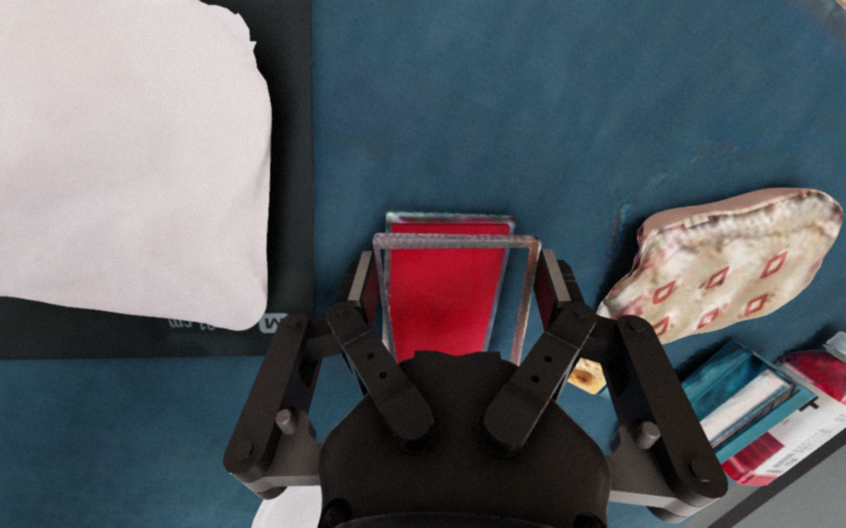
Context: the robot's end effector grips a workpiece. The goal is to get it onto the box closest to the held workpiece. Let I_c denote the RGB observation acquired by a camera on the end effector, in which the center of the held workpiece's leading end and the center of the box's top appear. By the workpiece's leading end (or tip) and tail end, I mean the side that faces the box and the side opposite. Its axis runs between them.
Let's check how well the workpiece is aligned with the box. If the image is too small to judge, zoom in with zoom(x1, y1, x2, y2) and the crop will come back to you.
zoom(280, 140, 650, 510)
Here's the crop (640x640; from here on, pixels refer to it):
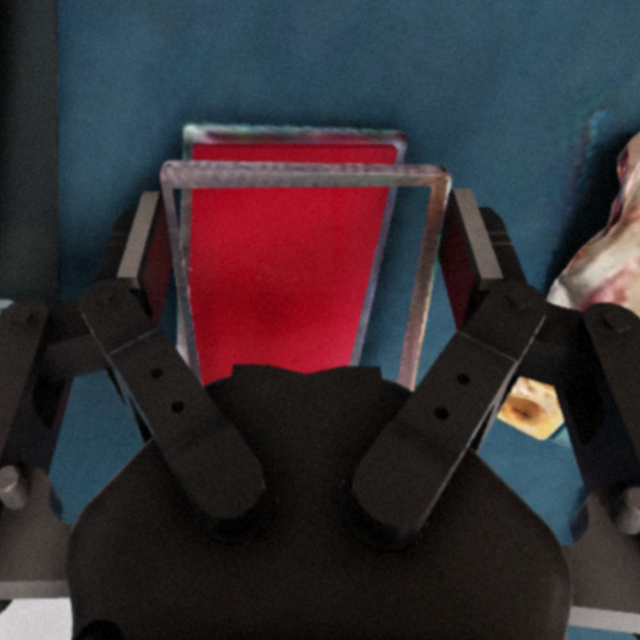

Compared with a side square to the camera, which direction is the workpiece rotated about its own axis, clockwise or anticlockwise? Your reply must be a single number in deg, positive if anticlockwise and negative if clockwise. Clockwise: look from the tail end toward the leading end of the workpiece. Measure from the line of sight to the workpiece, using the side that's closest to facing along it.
-2

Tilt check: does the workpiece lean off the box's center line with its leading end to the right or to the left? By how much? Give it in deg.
right, 15 degrees

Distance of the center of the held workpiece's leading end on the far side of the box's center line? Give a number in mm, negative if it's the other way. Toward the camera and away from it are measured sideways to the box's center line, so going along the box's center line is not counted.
-3.2

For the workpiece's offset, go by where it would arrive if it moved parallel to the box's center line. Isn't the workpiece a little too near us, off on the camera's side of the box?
Yes

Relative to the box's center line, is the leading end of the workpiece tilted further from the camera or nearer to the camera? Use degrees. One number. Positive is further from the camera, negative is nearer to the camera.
-2

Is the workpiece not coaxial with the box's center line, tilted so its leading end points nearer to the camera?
yes

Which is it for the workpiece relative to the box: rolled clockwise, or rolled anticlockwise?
anticlockwise

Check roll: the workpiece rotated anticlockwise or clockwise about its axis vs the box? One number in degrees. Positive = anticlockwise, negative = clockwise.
8
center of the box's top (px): (281, 284)
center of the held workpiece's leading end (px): (302, 323)
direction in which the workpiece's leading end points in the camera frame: [0.05, -0.58, 0.81]
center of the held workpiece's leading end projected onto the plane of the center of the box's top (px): (283, 276)
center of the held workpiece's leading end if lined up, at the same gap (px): (300, 331)
